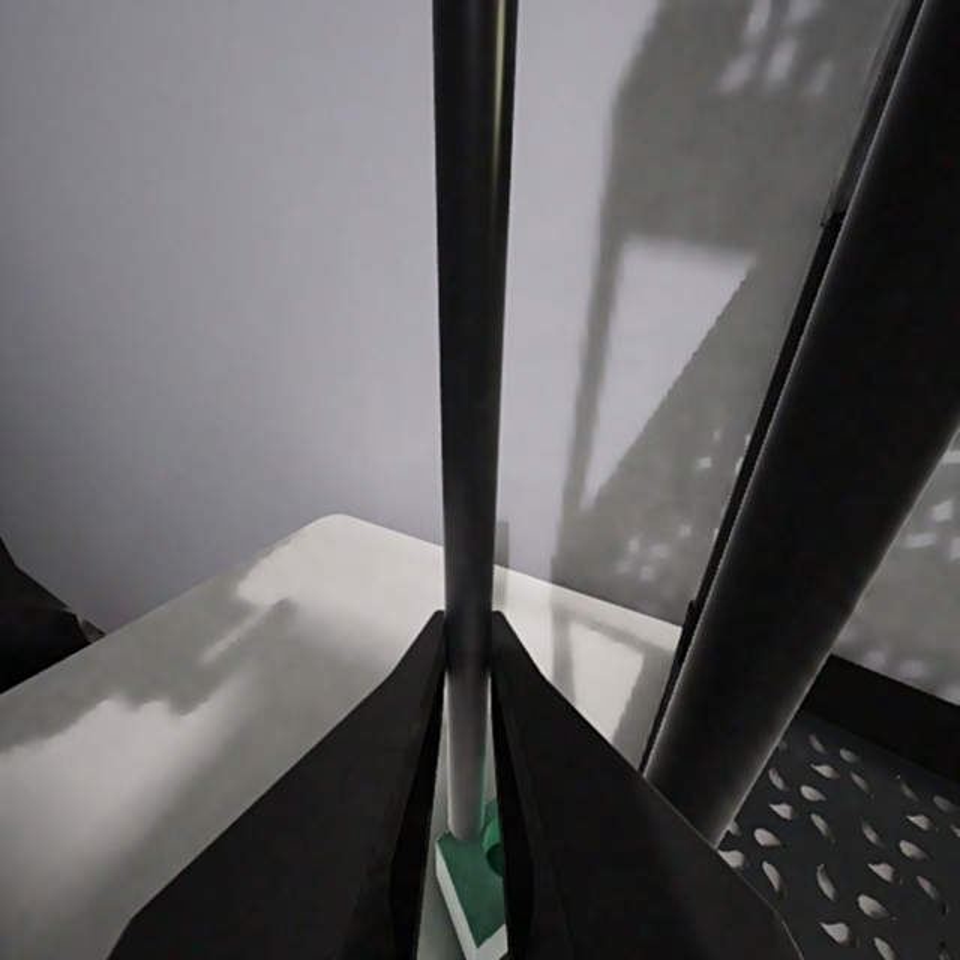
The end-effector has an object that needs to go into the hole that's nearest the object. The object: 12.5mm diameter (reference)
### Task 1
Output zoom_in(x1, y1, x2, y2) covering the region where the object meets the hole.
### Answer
zoom_in(370, 740, 590, 960)
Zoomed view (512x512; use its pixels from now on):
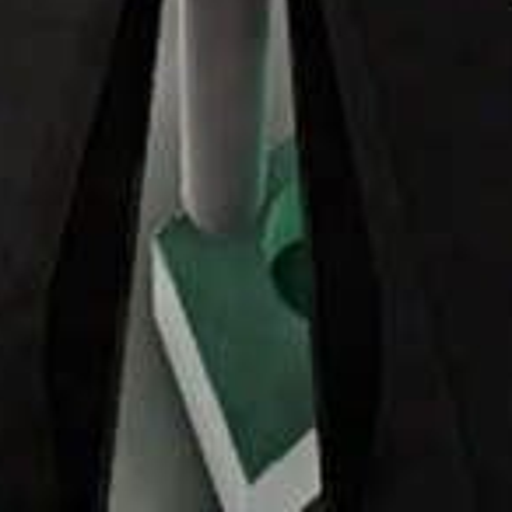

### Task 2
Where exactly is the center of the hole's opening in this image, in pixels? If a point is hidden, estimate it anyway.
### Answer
(322, 246)

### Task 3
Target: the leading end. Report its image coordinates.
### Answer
(223, 187)

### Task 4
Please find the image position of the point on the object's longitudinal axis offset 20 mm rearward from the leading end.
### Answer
(224, 111)

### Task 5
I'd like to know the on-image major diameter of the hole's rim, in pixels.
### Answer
151 px

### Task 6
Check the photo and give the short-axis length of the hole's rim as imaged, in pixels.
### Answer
114 px

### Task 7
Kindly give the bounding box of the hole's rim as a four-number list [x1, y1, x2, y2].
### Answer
[265, 176, 380, 325]

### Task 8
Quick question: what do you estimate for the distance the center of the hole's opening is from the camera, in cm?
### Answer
19.4 cm

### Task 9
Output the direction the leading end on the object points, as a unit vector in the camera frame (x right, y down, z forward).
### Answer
[-0.02, 0.92, 0.39]

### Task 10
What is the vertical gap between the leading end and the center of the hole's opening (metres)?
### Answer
0.0122 m

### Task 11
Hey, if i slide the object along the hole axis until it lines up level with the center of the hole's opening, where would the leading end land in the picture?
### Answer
(222, 227)

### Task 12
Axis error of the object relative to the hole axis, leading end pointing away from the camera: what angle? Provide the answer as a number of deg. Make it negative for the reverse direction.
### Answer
-1

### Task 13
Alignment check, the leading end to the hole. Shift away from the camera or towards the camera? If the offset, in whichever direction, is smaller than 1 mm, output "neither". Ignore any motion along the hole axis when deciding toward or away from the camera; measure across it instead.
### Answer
neither

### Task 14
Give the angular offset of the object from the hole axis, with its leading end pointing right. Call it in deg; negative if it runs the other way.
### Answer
1

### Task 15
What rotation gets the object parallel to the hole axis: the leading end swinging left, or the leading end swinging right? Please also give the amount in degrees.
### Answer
Left, 1°

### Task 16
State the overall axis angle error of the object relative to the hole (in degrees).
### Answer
2°
